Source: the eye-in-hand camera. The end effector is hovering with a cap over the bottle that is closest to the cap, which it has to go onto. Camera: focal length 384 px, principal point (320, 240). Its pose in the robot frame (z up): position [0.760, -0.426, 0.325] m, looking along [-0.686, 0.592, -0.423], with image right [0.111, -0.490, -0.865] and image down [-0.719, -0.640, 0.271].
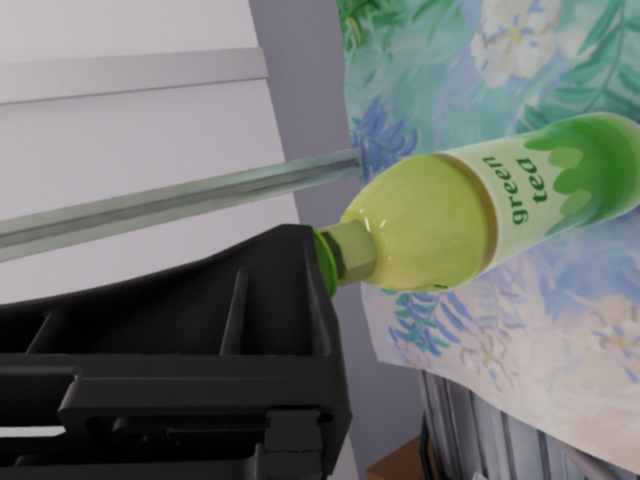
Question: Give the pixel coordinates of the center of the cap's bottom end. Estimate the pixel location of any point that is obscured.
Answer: (313, 263)
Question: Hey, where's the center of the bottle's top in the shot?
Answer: (329, 257)
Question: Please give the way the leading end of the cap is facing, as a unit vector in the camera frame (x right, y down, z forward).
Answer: [0.83, -0.26, 0.50]
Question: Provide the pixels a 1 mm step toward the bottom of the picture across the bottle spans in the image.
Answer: 2.4
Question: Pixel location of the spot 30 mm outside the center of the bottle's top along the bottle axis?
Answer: (262, 280)
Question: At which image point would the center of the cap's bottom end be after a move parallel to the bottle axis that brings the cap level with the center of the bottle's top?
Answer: (329, 257)
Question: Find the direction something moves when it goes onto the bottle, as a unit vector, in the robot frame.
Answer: [0.00, 0.00, -1.00]
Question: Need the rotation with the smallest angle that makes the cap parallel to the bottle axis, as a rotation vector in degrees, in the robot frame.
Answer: [-3, -4, 0]
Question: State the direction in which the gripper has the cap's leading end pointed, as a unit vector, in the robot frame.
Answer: [-0.06, 0.06, -1.00]
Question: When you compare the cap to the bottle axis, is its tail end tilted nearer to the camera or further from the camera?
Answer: nearer
